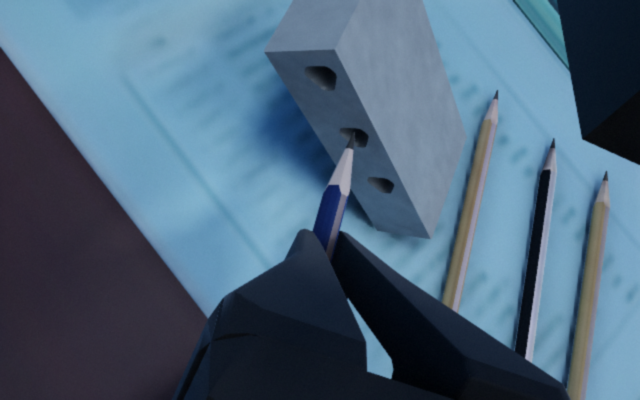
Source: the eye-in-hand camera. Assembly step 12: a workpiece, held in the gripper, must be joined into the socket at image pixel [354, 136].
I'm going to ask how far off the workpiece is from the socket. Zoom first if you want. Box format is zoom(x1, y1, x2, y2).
zoom(230, 20, 440, 230)
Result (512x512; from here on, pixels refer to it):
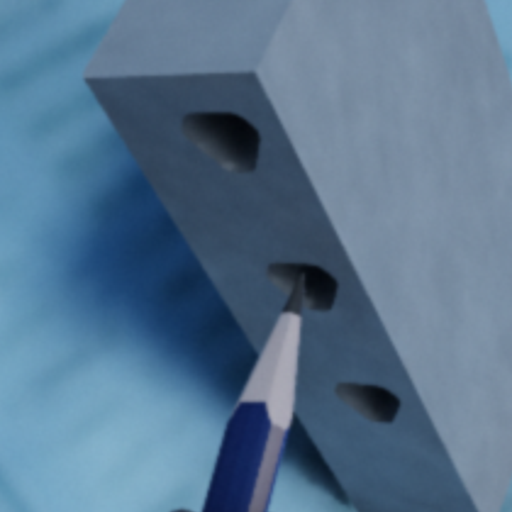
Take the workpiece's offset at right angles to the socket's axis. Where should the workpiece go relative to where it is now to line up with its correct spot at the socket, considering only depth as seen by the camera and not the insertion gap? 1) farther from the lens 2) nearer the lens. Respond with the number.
1
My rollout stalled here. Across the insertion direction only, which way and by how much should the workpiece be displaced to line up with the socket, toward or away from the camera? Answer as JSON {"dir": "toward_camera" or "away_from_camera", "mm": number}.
{"dir": "away_from_camera", "mm": 8.9}
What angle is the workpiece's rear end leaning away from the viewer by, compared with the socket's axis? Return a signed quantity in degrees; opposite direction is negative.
1
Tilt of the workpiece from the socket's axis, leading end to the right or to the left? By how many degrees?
left, 8 degrees
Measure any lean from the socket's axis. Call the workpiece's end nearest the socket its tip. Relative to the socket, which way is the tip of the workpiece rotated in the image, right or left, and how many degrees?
Left, 8 degrees
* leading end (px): [302, 273]
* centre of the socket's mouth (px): [304, 284]
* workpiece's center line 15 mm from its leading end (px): [272, 387]
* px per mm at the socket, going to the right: 8.2
